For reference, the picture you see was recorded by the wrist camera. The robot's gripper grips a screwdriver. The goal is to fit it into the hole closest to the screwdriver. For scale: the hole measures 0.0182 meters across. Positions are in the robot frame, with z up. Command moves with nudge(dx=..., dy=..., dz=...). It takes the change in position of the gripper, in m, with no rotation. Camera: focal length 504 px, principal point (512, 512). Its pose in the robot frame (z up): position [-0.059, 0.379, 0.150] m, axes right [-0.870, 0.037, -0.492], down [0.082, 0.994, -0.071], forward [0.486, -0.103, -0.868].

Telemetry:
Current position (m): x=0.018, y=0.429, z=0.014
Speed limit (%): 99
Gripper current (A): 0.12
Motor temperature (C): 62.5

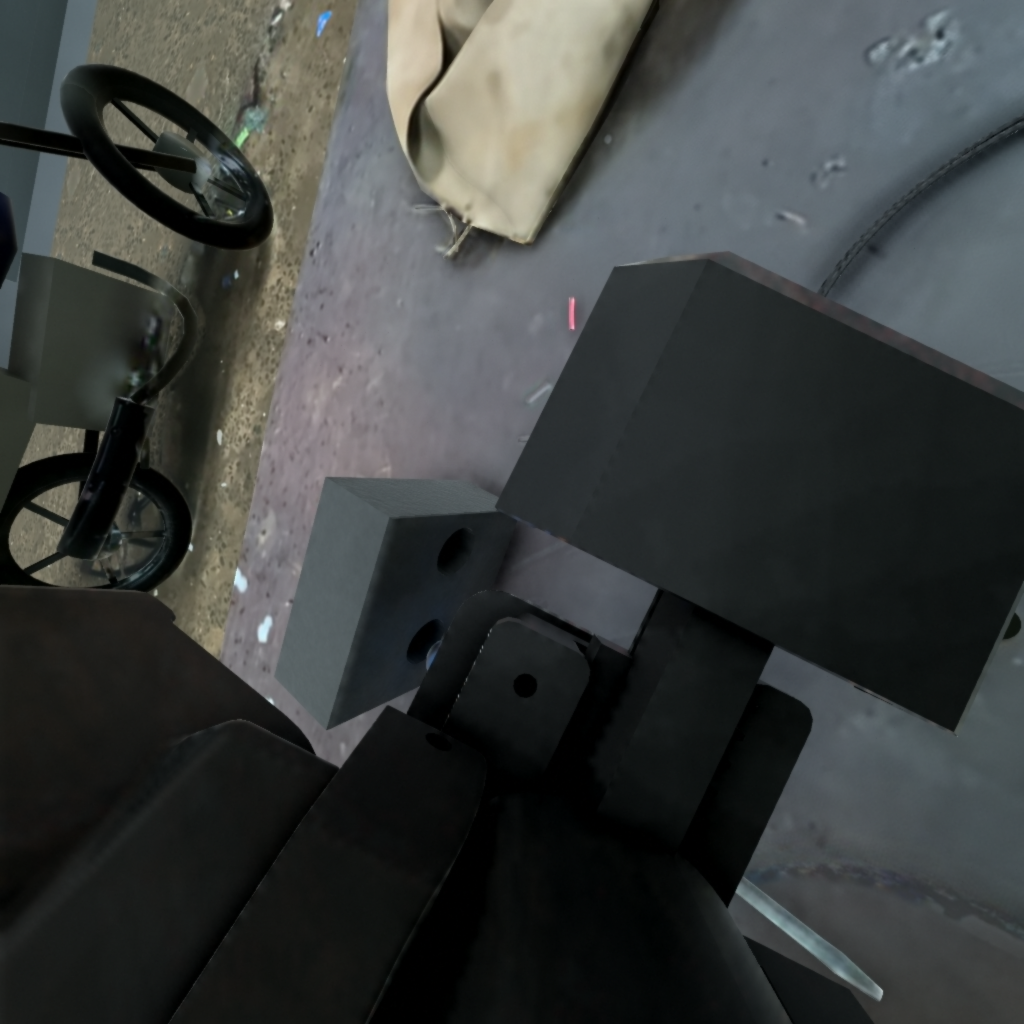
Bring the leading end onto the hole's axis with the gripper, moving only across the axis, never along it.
nudge(dx=0.000, dy=0.000, dz=0.000)
